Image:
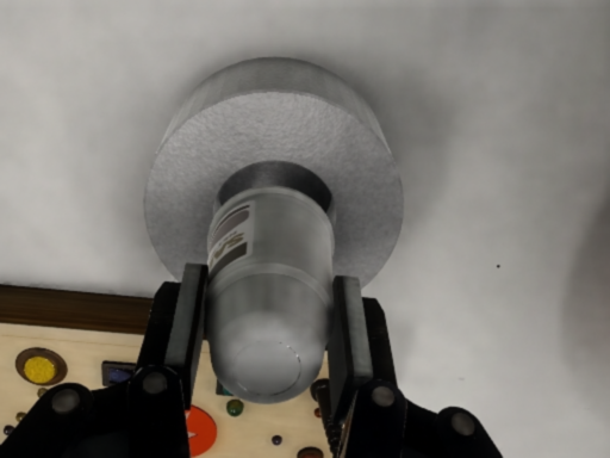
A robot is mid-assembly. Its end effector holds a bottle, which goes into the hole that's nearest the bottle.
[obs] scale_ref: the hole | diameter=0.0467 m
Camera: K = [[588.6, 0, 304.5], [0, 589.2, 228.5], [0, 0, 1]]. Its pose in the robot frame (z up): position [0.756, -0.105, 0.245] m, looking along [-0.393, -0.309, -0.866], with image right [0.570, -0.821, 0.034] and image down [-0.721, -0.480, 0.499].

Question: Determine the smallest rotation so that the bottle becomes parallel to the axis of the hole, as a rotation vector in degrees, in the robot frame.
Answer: [2, -4, 0]

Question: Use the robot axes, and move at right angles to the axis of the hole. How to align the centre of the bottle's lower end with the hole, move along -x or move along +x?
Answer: +x

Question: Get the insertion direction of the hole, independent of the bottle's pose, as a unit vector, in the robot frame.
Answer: [0.00, 0.00, -1.00]

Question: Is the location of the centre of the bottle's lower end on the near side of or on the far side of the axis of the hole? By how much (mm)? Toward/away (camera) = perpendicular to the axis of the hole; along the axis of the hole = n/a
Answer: far side, 2.1 mm

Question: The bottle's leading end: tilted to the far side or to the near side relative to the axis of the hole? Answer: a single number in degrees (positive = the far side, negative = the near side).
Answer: +5

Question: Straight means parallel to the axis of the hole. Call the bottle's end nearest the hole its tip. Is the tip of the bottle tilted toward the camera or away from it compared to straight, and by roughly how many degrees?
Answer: Away from the camera, 5°

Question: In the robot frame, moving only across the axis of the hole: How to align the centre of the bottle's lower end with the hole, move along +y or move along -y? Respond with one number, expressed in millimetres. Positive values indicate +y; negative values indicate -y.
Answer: +0.2

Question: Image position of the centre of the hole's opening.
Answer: (274, 217)

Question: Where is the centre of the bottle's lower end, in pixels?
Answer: (271, 243)

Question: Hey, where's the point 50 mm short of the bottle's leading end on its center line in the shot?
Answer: (270, 323)

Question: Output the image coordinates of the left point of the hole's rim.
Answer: (212, 215)

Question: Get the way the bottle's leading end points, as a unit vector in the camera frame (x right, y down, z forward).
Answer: [-0.05, -0.42, 0.90]

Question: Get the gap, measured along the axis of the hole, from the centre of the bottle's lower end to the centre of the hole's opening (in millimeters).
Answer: 16.0 mm

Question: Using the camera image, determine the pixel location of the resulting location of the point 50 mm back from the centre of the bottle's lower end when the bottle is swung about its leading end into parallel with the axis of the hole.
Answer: (268, 335)

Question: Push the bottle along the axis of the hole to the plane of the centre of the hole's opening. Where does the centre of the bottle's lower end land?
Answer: (271, 221)

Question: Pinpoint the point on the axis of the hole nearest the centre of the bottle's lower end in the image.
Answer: (274, 238)
